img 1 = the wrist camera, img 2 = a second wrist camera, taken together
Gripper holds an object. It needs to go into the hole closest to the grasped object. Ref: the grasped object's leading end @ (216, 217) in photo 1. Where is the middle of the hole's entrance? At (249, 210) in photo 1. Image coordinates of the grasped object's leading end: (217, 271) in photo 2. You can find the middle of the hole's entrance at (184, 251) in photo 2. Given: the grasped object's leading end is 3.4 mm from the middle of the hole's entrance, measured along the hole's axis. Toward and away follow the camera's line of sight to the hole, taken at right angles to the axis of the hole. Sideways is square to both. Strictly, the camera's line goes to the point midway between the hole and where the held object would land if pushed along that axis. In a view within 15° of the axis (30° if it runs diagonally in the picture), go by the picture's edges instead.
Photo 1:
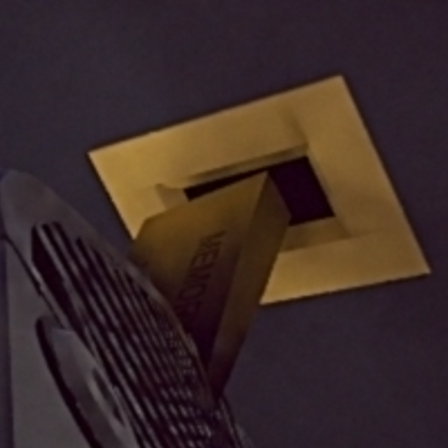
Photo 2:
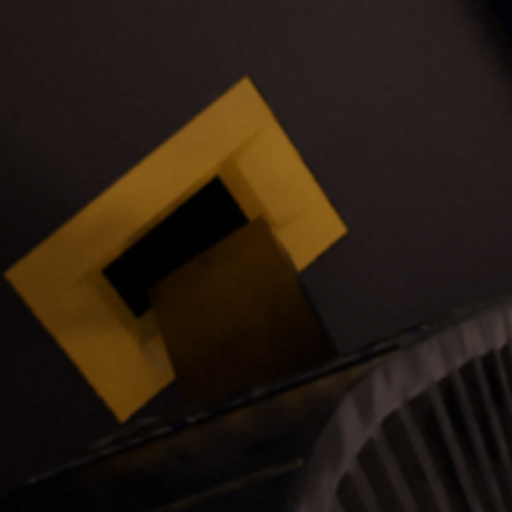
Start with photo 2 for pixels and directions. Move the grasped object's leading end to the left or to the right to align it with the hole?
left
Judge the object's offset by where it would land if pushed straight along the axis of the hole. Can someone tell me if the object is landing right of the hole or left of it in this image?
It's landing right of it.
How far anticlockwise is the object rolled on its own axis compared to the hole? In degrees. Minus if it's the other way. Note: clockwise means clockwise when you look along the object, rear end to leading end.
1
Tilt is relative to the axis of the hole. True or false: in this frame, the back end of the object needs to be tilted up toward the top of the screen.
True
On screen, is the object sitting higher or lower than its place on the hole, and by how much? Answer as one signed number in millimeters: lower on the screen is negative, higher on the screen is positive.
-1 mm
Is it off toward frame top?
No
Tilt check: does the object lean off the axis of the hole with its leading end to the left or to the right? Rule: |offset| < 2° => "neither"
right
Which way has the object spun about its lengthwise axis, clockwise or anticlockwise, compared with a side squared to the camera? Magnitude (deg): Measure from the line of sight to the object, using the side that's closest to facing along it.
anticlockwise, 13°
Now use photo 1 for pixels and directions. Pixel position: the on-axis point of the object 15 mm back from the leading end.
(178, 310)
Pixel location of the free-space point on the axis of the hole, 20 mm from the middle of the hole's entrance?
(137, 344)
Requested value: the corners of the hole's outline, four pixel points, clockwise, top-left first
(161, 189), (305, 151), (344, 233), (199, 264)
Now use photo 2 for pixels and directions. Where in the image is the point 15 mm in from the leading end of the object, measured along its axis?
(253, 358)
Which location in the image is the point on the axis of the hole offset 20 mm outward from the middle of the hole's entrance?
(292, 330)
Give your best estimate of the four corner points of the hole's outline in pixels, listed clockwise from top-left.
(91, 274), (228, 163), (273, 230), (141, 340)
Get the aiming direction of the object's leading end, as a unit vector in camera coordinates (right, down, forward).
[-0.21, -0.42, 0.88]
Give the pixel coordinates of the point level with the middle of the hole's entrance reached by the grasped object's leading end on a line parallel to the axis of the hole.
(200, 259)
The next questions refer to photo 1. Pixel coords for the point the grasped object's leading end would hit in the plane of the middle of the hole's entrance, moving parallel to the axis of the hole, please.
(234, 197)
